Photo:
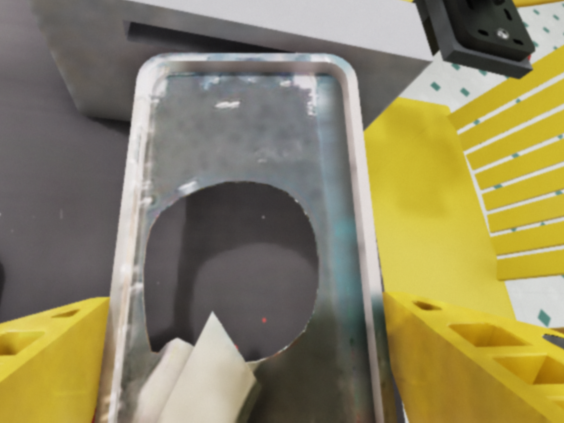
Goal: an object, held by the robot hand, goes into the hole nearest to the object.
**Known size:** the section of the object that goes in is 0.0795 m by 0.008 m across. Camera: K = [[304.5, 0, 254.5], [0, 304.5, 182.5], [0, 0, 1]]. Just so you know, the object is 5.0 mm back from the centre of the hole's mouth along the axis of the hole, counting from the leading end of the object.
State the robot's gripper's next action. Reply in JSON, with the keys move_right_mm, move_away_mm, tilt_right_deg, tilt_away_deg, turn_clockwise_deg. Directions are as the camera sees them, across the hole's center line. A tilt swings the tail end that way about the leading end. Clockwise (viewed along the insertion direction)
{"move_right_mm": -5.5, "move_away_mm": 0.2, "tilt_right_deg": -1, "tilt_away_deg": -8, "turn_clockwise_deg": 12}
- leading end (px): (247, 60)
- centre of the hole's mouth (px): (233, 50)
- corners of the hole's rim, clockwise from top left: (122, 19), (333, 59), (324, 75), (126, 40)
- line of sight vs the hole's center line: 42 degrees
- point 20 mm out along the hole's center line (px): (232, 90)
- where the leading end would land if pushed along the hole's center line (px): (247, 50)
